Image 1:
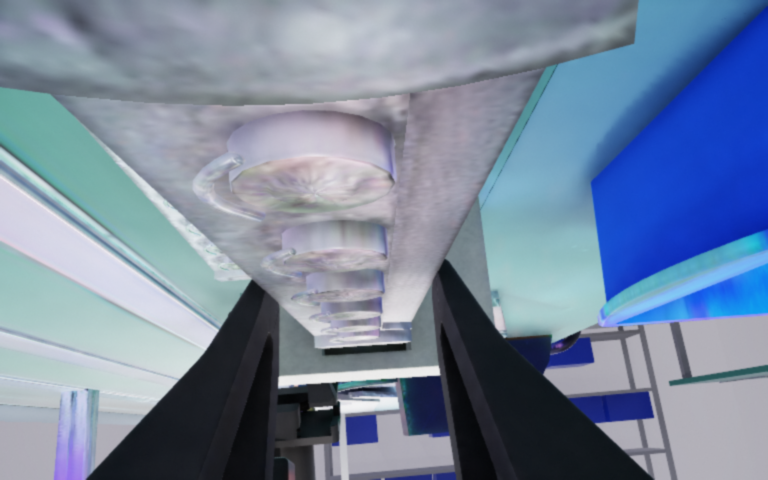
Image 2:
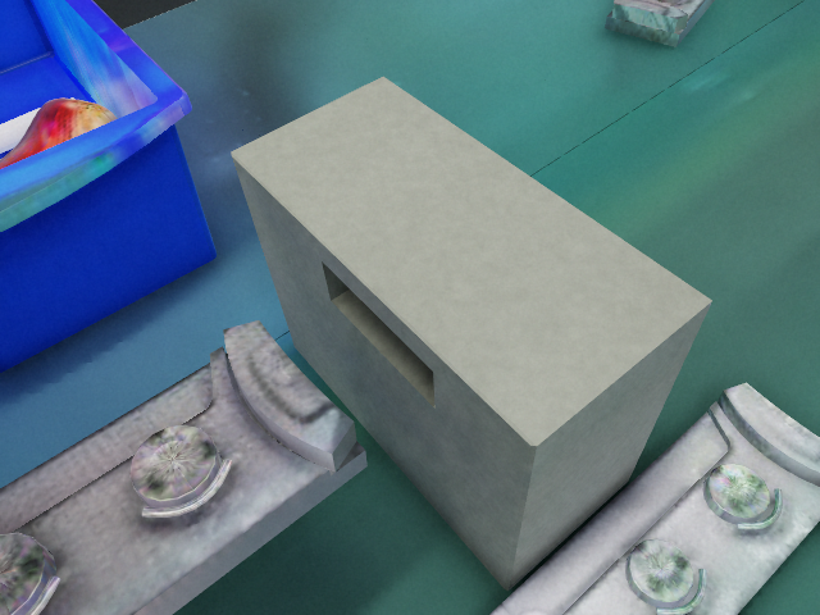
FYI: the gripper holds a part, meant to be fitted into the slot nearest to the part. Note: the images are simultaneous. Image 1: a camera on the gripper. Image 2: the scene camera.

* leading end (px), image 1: [362, 329]
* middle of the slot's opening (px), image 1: [366, 336]
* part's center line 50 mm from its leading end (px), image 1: [359, 313]
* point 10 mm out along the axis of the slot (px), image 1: [366, 333]
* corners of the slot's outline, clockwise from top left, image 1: [320, 323], [408, 317], [411, 350], [322, 355]
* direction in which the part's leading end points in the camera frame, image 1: [-0.01, 0.25, 0.97]
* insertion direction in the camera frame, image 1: [-0.05, 0.31, 0.95]
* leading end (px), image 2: [308, 386]
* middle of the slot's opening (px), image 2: [376, 332]
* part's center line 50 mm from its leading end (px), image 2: [78, 540]
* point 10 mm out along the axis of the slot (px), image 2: [339, 357]
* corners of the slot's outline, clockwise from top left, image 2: [321, 260], [433, 371], [435, 408], [330, 300]
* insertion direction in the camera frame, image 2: [0.78, -0.52, 0.36]
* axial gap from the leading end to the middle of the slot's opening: 19.3 mm
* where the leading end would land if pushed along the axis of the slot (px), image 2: [381, 337]
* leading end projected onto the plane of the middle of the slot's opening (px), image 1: [362, 336]
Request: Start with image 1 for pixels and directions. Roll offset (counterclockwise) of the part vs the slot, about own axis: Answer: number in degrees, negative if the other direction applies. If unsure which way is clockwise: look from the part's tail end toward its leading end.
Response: 0
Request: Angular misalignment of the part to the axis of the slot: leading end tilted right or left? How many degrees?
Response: right, 2 deg
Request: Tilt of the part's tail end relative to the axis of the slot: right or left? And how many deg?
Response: left, 2 deg
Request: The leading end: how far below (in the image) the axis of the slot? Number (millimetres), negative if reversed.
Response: -0.1
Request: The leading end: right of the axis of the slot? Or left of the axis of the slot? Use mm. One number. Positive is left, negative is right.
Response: +1.7
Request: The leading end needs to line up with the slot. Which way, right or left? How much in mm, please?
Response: right, 1.7 mm
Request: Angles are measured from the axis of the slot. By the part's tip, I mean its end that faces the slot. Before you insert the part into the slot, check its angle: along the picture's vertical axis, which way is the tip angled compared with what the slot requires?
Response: Up
